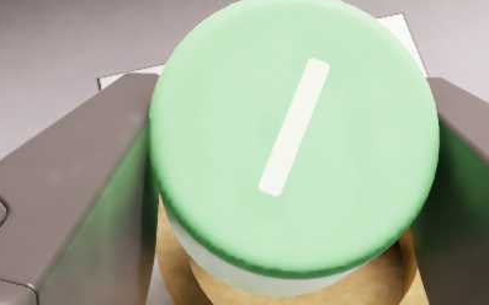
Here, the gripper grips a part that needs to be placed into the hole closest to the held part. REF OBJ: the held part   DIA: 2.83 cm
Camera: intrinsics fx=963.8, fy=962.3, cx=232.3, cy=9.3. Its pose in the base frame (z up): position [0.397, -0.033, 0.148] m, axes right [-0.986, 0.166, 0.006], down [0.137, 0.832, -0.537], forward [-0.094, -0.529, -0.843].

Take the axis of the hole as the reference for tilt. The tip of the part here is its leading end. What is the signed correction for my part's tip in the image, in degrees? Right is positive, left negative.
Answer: 3°
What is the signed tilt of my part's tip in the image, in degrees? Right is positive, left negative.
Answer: -3°
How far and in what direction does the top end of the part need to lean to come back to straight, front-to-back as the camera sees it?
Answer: 12° away from the camera
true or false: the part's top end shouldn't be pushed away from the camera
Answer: false
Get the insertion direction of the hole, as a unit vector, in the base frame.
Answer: [0.00, 0.00, -1.00]
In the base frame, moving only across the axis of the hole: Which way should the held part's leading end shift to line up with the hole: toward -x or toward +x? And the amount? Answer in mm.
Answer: 4.2 mm -x
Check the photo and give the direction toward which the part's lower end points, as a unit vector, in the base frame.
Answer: [-0.02, -0.22, -0.98]
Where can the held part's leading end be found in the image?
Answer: (276, 177)
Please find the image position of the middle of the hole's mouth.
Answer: (303, 223)
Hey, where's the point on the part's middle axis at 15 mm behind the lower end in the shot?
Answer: (285, 153)
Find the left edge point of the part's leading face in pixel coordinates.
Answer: (163, 157)
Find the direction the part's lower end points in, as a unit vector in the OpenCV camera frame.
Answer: [-0.02, 0.34, 0.94]
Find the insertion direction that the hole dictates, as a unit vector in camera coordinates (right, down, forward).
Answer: [-0.01, 0.54, 0.84]
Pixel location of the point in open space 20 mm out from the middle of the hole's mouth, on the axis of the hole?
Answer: (314, 164)
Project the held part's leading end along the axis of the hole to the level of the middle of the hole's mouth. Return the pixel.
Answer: (271, 221)
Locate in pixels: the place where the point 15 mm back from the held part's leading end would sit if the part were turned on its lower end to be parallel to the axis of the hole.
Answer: (282, 124)
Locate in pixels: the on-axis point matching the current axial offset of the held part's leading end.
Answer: (311, 179)
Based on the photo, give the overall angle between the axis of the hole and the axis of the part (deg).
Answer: 13
